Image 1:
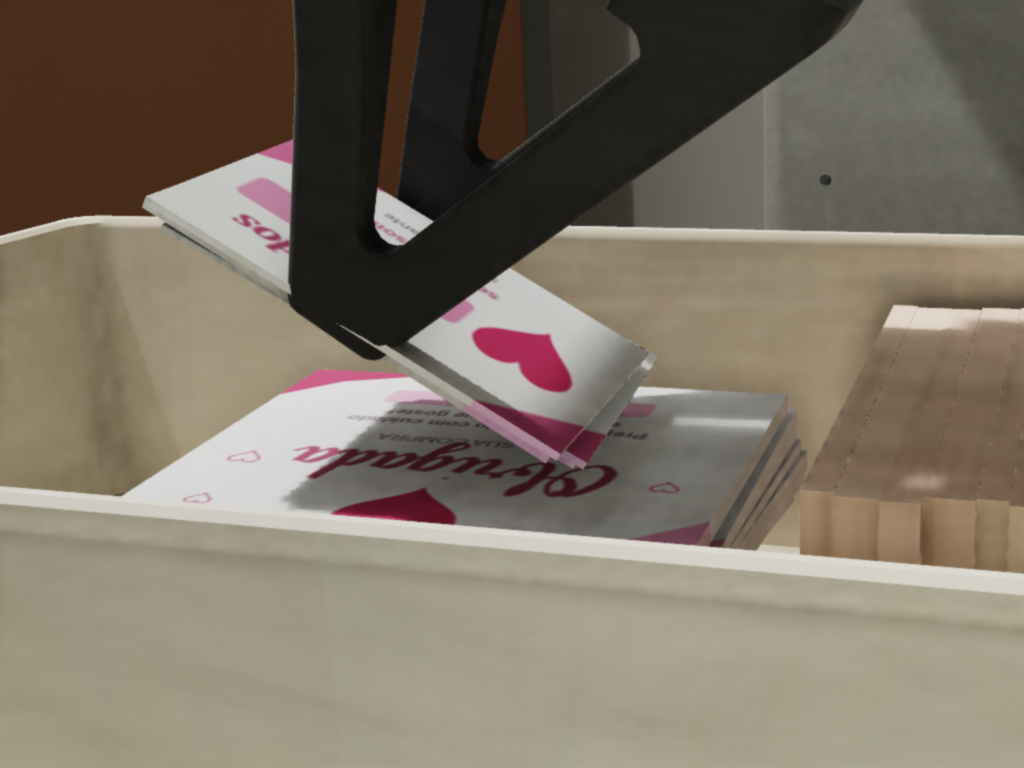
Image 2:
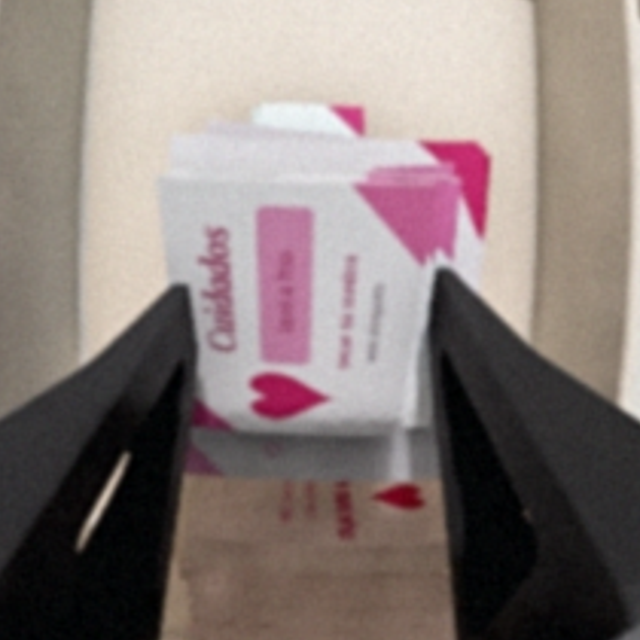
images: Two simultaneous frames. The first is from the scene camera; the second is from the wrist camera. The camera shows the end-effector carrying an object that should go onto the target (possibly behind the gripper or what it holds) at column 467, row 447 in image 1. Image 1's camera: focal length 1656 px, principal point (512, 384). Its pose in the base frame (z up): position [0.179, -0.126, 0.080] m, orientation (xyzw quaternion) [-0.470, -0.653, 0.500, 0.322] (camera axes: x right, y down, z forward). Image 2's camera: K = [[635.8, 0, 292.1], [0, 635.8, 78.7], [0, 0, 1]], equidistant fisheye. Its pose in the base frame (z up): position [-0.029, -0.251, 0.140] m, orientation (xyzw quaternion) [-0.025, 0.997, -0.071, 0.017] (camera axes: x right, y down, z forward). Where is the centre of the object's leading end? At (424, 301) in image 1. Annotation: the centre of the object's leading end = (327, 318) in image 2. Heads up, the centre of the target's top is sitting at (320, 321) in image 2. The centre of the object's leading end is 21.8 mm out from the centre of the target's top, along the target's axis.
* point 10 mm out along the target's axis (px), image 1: (463, 382)
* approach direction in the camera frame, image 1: [0.05, 0.95, 0.29]
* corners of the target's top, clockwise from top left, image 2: (169, 132), (481, 140), (461, 479), (166, 472)
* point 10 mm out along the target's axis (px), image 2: (321, 332)
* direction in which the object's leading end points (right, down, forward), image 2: [0.05, -0.37, 0.93]
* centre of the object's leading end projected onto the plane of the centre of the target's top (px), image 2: (325, 296)
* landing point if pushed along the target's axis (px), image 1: (434, 443)
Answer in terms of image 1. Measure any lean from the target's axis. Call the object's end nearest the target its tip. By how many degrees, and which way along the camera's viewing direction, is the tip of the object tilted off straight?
13.2° away from the camera
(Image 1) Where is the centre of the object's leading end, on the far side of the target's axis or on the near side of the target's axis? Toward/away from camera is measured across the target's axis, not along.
far side
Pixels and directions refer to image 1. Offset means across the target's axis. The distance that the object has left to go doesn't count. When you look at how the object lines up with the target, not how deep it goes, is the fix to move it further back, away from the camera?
No
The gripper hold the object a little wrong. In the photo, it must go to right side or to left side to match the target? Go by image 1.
Right side
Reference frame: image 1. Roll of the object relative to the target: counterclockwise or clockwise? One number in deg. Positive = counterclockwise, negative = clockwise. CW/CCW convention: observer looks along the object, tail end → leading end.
0.4
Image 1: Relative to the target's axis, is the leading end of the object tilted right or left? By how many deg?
left, 27.3°
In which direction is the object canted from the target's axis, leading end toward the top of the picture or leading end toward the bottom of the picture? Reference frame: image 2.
up
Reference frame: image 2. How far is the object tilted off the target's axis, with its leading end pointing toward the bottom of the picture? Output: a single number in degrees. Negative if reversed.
-30.1
